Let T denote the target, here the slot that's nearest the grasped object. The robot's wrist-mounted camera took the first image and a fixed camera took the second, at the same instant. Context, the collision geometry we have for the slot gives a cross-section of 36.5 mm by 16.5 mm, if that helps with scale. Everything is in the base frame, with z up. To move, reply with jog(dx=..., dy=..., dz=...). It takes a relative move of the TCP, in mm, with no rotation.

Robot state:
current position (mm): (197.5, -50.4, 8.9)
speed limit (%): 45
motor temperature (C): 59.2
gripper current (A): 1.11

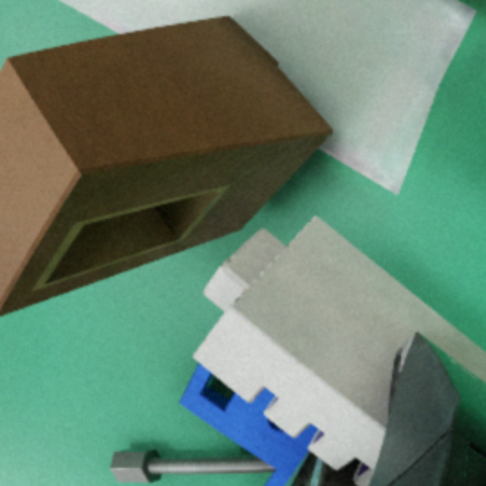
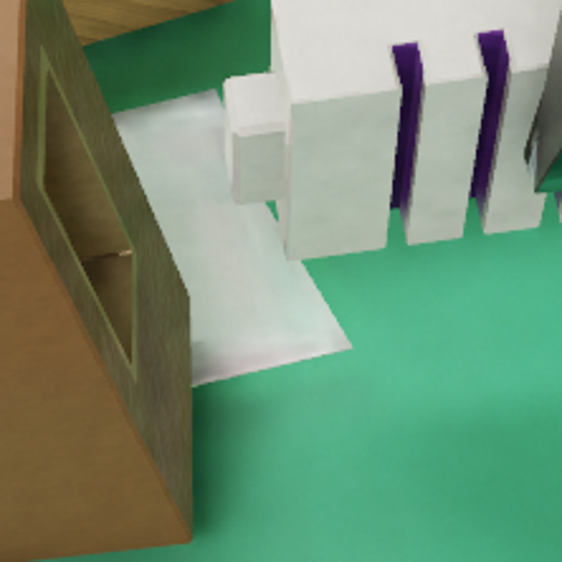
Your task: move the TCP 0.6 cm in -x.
jog(dx=-6.0, dy=0.0, dz=0.0)
